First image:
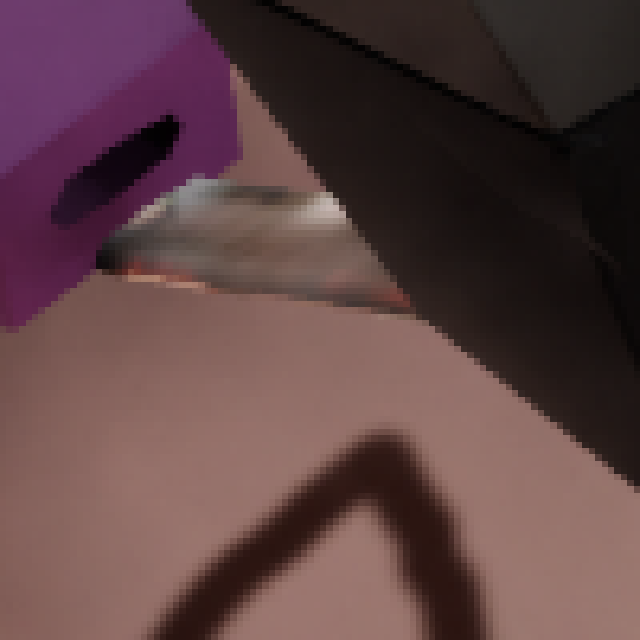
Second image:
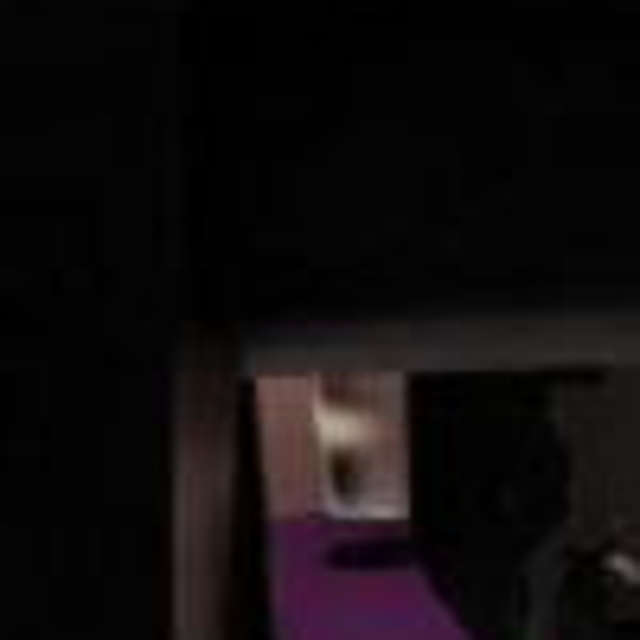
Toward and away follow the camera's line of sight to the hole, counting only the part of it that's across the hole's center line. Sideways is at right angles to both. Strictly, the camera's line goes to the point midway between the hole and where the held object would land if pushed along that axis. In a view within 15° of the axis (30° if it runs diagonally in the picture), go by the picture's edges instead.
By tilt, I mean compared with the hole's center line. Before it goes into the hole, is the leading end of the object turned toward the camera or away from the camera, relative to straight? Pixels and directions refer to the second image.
away

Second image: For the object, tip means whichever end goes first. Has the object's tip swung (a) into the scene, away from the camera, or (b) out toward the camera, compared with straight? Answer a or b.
a

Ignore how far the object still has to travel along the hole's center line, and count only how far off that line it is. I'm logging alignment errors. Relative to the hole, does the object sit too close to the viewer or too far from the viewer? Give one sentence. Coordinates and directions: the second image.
It sits too far from the viewer.
